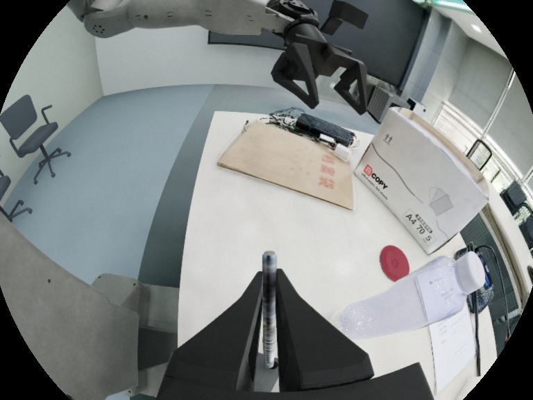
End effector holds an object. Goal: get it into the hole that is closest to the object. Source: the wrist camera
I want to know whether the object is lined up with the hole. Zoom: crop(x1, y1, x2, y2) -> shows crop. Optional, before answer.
crop(210, 300, 310, 400)
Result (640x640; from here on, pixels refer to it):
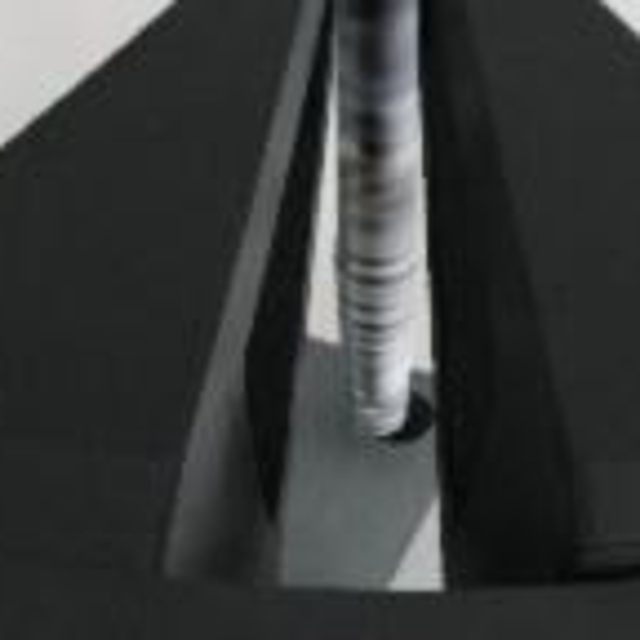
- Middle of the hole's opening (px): (399, 416)
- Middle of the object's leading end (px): (375, 417)
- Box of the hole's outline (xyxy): [365, 390, 434, 442]
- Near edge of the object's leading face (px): (376, 440)
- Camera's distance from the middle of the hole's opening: 21.4 cm
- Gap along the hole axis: 9.0 mm
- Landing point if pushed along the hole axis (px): (377, 443)
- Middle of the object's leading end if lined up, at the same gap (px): (398, 389)
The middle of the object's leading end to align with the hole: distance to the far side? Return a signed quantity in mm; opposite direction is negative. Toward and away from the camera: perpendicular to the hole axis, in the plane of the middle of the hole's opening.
+5.2
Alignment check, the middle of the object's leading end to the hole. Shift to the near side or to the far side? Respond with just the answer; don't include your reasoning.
Far side
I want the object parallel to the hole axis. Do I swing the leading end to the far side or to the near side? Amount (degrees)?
2° to the near side
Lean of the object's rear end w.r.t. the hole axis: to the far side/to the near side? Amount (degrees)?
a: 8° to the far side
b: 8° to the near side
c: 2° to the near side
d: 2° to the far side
c
